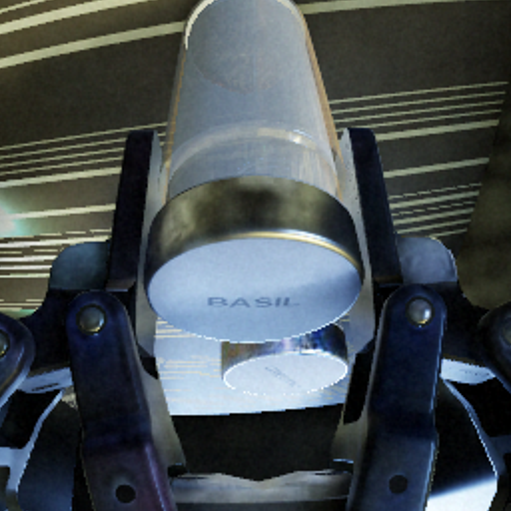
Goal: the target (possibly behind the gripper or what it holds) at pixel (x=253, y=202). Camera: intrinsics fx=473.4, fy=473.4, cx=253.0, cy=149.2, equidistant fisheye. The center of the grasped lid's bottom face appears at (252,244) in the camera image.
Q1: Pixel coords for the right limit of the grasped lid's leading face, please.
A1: (354,238)
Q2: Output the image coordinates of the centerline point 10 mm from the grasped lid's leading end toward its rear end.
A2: (254,284)
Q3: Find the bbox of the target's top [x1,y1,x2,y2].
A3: [160, 132, 346, 254]
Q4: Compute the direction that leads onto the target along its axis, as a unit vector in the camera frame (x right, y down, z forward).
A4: [-0.04, -0.68, 0.74]
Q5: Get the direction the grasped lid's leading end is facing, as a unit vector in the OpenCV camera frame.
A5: [-0.04, -0.68, 0.73]
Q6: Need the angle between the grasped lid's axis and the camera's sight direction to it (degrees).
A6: 55 deg
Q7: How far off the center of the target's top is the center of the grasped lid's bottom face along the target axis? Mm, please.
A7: 10 mm
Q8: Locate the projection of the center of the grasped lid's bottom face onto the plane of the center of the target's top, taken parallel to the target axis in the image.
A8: (250,208)
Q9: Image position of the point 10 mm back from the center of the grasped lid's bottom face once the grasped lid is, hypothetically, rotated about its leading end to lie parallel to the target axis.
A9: (254,284)
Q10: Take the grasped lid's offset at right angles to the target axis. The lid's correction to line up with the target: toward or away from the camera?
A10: Toward
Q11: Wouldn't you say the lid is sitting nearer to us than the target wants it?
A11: No
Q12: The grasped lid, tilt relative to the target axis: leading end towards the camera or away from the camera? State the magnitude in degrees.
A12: 0 deg
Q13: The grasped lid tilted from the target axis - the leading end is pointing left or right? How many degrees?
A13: 0 deg
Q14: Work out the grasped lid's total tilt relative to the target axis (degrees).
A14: 0 deg
